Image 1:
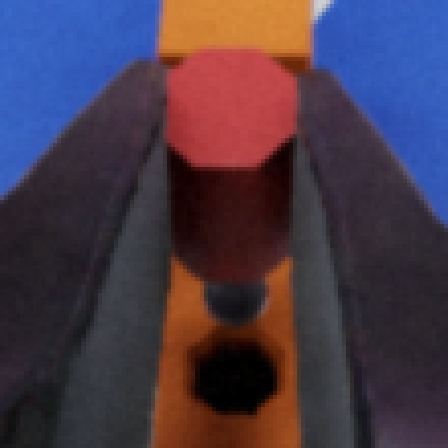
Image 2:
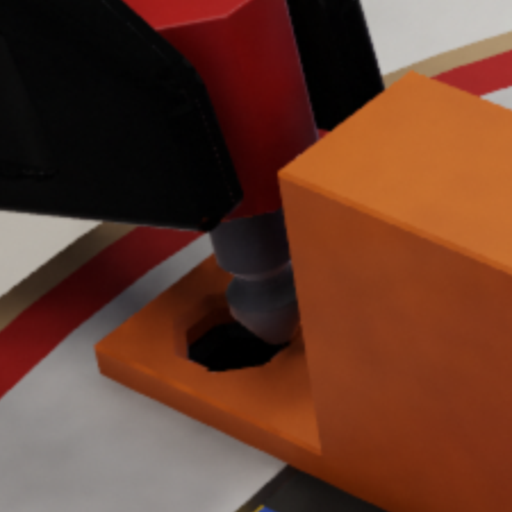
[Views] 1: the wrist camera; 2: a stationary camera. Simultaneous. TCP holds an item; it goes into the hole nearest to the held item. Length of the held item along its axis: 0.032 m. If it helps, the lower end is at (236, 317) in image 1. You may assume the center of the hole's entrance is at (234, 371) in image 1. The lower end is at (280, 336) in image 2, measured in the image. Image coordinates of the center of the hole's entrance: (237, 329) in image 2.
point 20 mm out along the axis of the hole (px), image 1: (229, 223)
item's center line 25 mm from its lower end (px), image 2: (207, 57)
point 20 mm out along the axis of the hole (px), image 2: (198, 119)
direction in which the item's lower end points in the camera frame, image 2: [0.06, 0.82, 0.57]
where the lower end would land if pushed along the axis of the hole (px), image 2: (282, 350)
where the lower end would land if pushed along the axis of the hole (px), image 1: (236, 327)
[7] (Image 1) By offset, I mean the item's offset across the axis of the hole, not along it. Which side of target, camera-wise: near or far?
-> Far.
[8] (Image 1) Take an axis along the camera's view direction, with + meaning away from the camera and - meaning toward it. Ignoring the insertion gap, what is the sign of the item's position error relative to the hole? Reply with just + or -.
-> +
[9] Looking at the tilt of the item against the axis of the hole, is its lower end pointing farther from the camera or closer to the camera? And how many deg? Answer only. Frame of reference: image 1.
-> farther, 6 degrees
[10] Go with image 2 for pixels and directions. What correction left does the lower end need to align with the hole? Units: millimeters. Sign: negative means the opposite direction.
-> +3
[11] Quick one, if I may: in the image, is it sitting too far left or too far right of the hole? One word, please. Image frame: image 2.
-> right
